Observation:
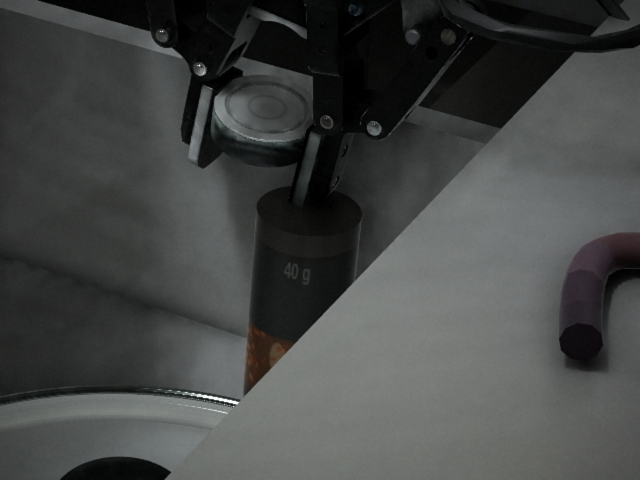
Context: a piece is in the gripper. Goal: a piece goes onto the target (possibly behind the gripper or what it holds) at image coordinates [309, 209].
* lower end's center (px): [263, 133]
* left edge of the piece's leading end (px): [210, 126]
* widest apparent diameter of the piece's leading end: 106 px
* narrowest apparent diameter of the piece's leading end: 65 px
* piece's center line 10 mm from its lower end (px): [266, 112]
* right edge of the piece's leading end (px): [315, 140]
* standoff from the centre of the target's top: 22 mm
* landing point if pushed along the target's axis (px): [259, 183]
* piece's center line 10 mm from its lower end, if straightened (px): [265, 109]
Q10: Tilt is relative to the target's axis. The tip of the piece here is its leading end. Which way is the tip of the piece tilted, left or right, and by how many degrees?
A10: Left, 3.3 degrees
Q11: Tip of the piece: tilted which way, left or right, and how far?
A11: 3.3° to the left
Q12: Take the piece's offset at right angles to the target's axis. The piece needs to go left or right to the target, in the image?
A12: Right
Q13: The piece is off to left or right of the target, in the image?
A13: Left
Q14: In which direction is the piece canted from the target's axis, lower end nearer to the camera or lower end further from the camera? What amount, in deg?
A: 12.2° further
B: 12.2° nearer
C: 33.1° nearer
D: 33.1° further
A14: A
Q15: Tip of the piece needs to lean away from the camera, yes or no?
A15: No
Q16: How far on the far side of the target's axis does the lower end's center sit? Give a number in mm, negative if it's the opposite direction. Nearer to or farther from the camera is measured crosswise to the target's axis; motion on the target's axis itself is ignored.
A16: 18
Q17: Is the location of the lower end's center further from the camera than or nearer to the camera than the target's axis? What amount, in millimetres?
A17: further, 18 mm
